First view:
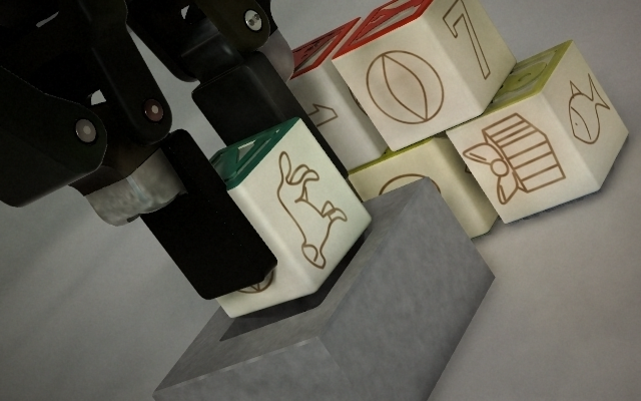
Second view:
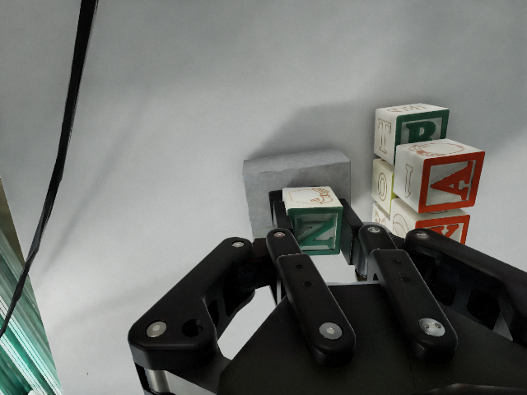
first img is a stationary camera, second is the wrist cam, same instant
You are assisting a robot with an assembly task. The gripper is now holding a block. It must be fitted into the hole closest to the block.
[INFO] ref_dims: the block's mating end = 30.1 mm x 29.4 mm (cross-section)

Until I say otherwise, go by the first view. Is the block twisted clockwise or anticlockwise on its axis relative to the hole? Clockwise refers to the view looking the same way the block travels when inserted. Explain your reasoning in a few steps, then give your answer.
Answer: Across its leading end, its midline runs from (271, 307) to (331, 234)
Matched to the hole, that would run from (276, 306) to (327, 235)
So it's rolled about 5° clockwise
=> clockwise
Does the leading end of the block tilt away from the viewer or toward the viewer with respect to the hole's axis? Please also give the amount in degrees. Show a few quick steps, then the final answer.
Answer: If it were straight, the block would be seen about 73° from end-on
It's seen about 73° from end-on
Its rear end leans 73 - 73 = 0°
=> 0°
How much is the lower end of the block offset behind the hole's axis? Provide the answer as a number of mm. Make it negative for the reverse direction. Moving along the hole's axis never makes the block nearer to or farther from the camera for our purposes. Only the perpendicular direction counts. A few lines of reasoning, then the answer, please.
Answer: The first view: leading end at (302, 269), hole at (296, 284)
The second view: leading end at (305, 208), hole at (295, 211)
Let g be the gap along the axis, d the offset away from the first view's camera, and s the offset to the right in the first view
s ≈ 3.2 mm
In the first view it looks 2.0 mm out along the axis: 0.95 g + 0.3 d = 2.0
In the second view it looks 6.5 mm across the axis (right is positive): 0.85 d + 0.52 s = 6.5
Solving: g = 0.3 mm, d = 5.7 mm
=> 5.7
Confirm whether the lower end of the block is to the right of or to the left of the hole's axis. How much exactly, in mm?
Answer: 3.2 mm right
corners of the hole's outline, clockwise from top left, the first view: (275, 266), (374, 227), (319, 306), (217, 342)
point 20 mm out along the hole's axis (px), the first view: (247, 216)
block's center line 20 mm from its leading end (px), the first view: (254, 202)
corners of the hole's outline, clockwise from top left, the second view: (268, 191), (319, 184), (321, 230), (274, 236)
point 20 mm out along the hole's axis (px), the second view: (300, 227)
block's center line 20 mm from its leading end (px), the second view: (311, 223)
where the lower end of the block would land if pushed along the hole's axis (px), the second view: (305, 208)
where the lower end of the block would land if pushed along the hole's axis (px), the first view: (303, 271)
